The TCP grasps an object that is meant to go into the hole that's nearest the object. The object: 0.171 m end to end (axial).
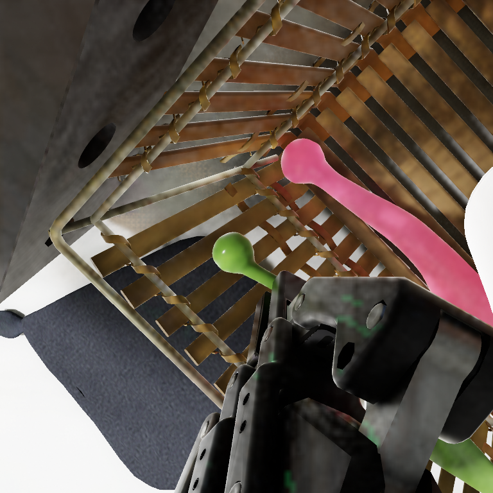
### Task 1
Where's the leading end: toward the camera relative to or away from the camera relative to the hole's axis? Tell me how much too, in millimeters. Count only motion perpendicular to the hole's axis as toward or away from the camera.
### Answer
Away, 4.6 mm
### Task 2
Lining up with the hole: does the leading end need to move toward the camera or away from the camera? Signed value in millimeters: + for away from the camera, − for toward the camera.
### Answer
-4.6
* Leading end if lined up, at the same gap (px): [212, 245]
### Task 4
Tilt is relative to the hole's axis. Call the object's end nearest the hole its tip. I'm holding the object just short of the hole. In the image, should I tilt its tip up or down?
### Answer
Down
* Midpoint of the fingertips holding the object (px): [292, 297]
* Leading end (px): [218, 239]
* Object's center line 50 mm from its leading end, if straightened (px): [318, 325]
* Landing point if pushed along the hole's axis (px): [105, 142]
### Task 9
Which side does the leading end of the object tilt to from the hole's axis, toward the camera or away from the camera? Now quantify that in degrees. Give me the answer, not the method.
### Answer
Toward, 2.7°
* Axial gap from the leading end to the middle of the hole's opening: 54.5 mm
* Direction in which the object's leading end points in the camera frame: [-0.73, -0.67, -0.09]
